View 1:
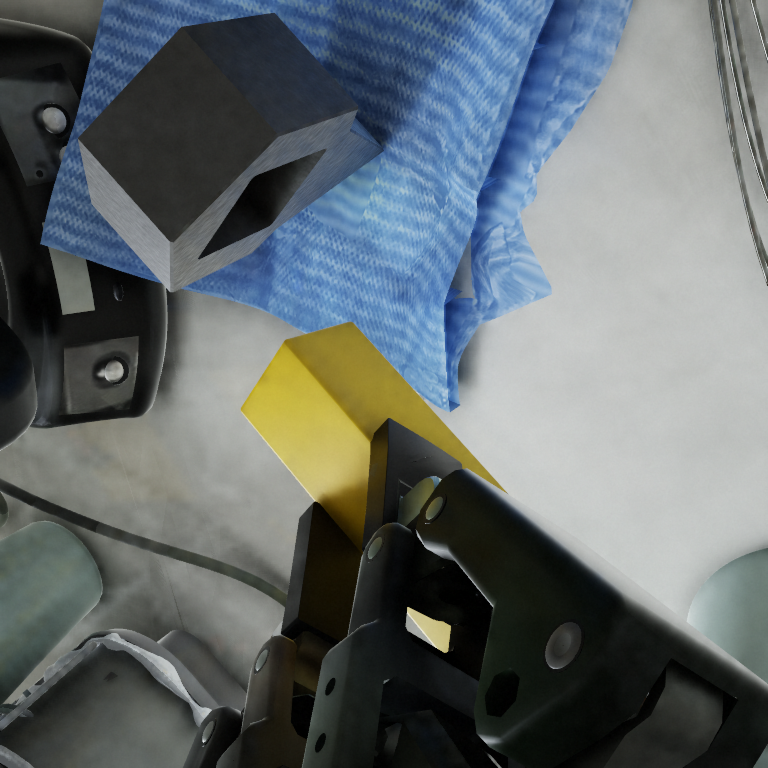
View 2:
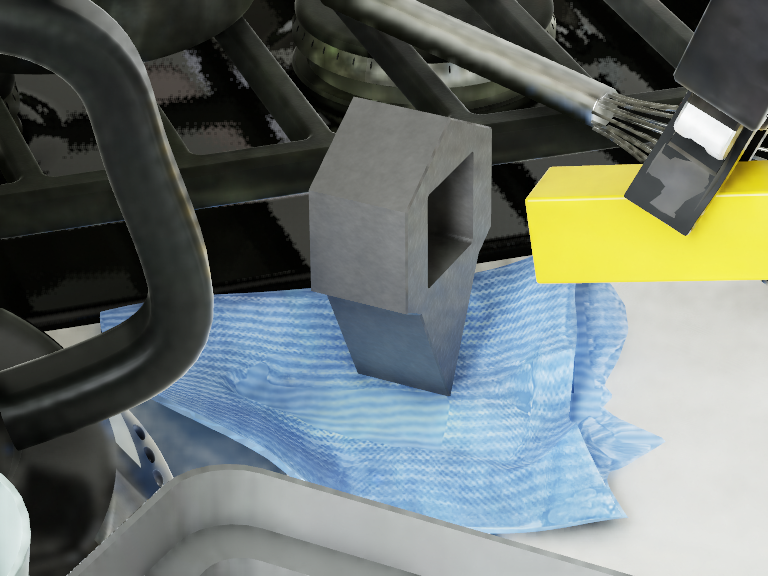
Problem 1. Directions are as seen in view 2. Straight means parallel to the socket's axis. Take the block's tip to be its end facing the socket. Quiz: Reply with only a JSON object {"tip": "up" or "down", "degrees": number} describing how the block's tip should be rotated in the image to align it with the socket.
{"tip": "up", "degrees": 14}

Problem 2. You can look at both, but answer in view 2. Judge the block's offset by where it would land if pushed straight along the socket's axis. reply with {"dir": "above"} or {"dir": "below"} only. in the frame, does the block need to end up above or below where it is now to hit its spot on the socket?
{"dir": "below"}

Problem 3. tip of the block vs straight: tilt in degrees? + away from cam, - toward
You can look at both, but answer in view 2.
-2°

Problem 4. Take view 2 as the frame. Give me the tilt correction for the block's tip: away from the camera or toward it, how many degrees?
Away from the camera, 2°

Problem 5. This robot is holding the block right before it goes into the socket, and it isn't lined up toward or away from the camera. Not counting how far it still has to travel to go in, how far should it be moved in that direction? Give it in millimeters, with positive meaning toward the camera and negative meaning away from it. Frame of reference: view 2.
-20.9 mm
